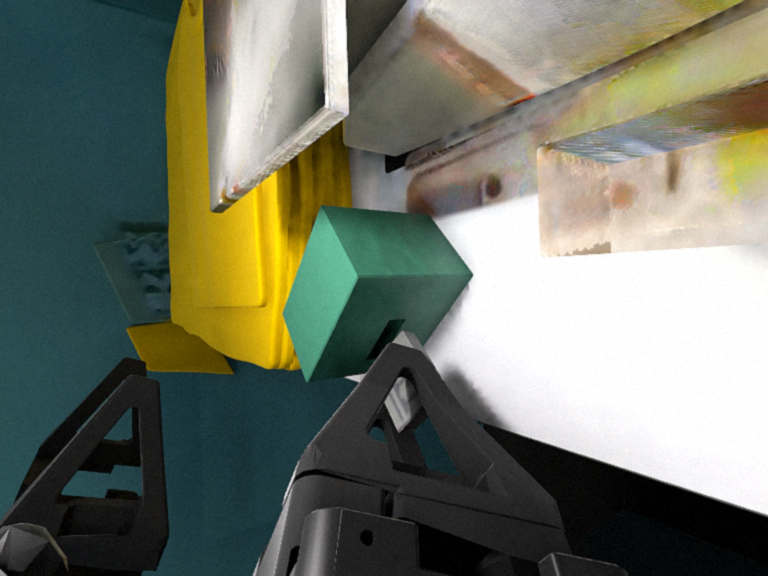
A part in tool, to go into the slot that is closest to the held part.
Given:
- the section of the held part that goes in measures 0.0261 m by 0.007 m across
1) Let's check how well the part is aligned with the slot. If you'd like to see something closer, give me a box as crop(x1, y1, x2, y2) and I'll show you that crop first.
crop(290, 270, 470, 450)
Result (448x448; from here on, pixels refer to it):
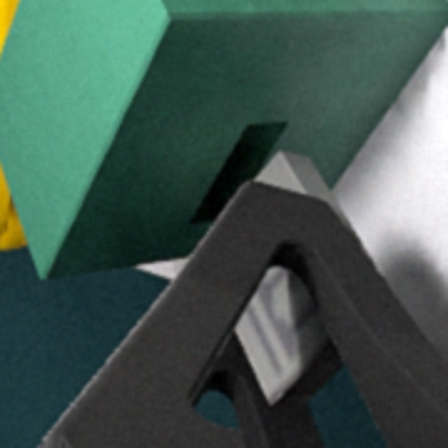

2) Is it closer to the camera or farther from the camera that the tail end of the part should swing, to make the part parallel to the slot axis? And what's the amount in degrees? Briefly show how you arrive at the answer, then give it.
Leading end at (251, 201)
30 mm back along its center line: (323, 346)
If it were straight, that would be at (327, 352)
The difference has a component of 6.6 px closer to the camera
At about 2.13 px/mm, that's 6.6 / 2.13 = 3.1 mm
Its tail end leans asin(3.1 / 30) = 6° that way, so its leading end points farther from the camera
So: 6° farther

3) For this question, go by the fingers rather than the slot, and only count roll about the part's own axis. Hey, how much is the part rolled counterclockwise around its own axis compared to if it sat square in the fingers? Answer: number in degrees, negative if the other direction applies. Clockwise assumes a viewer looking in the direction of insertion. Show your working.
Across its leading end, its midline runs from (210, 247) to (294, 152)
Square in the fingers, that would run from (226, 248) to (277, 150)
So it's rolled about 16° clockwise
So: -16

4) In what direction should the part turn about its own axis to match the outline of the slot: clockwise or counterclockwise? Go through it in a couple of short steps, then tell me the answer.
Across its leading end, its midline runs from (210, 247) to (294, 152)
Matched to the slot, that would run from (226, 248) to (278, 150)
So it's rolled about 16° clockwise
So: counterclockwise

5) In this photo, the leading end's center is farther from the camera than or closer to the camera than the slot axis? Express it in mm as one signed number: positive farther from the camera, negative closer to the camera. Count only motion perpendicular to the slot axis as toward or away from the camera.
2.8

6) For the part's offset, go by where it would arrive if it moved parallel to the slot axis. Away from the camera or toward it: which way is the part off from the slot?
away
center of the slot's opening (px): (237, 174)
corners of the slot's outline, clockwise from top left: (247, 124), (289, 121), (227, 219), (187, 224)
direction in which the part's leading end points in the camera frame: [-0.37, -0.66, 0.66]
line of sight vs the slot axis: 61°
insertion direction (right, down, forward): [-0.40, -0.71, 0.58]
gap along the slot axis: 4.4 mm
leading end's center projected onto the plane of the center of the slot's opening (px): (241, 181)
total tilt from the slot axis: 6°
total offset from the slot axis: 2.8 mm
